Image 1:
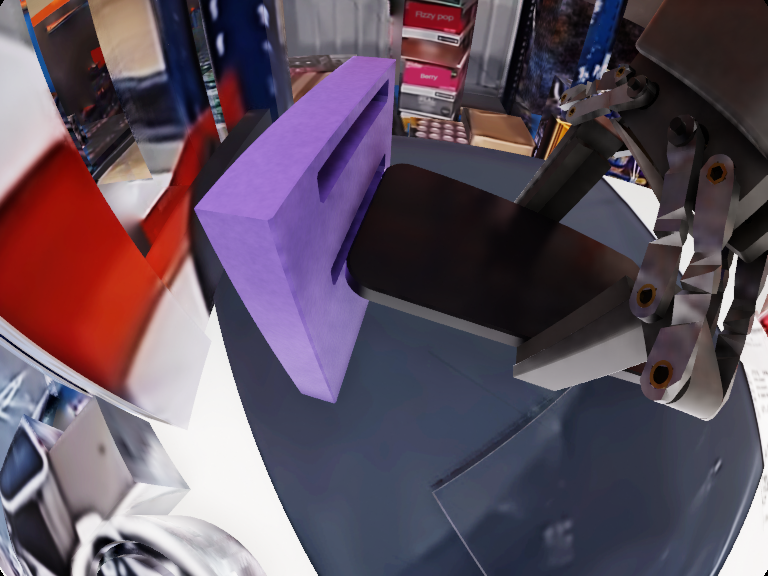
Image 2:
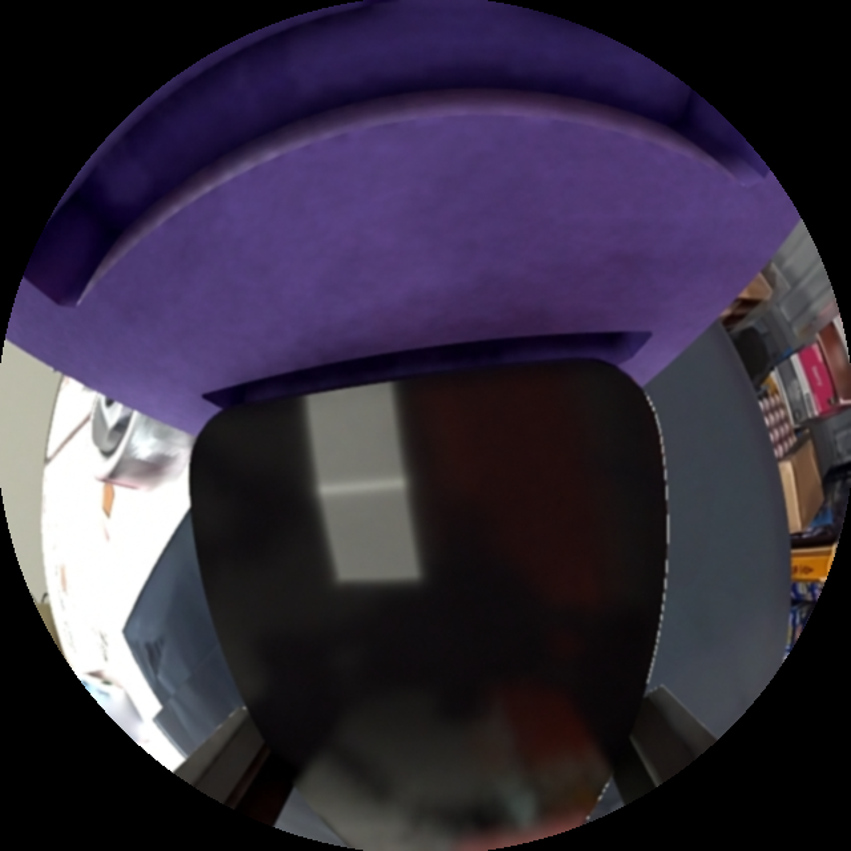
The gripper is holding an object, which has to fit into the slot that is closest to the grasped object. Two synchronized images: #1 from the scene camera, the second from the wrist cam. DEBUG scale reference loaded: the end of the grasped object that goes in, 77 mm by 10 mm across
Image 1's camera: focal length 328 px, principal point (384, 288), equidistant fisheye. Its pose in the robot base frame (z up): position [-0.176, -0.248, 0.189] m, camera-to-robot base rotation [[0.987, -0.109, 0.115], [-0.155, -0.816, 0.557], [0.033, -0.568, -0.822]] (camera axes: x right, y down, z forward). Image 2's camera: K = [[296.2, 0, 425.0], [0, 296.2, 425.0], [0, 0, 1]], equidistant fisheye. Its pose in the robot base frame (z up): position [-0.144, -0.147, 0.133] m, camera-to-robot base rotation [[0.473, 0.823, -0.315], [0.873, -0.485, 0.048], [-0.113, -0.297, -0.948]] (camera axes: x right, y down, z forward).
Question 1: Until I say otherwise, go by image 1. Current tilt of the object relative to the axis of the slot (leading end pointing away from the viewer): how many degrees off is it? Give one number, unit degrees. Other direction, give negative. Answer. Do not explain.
-6
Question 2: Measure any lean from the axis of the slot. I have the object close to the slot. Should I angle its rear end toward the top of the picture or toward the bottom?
Top
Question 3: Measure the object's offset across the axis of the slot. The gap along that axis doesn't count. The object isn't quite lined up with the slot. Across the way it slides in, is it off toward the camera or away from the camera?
toward
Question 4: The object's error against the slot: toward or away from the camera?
Toward
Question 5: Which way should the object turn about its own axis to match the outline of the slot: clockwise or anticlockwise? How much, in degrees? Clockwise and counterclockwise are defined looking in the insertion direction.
0°
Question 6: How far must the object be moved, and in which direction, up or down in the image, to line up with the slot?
1.0 mm up
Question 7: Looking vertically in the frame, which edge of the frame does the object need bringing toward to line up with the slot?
The top edge
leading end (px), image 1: (367, 212)
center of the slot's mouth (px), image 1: (363, 208)
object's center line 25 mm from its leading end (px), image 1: (423, 230)
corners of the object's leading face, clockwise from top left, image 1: (387, 163), (384, 178), (340, 277), (343, 261)
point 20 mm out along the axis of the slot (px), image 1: (408, 217)
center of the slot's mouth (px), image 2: (416, 369)
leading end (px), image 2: (396, 384)
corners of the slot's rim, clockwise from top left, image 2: (197, 395), (656, 331), (626, 364), (235, 416)
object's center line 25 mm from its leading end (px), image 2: (413, 558)
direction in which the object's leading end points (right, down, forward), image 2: [-0.10, -0.98, 0.15]
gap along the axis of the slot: 2.7 mm
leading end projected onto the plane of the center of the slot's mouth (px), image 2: (395, 367)
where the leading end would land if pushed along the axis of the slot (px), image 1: (361, 211)
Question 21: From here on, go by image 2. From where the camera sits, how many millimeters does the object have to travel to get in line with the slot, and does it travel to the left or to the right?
3.2 mm, to the right
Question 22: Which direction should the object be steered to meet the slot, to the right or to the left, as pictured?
It should be steered to the right.
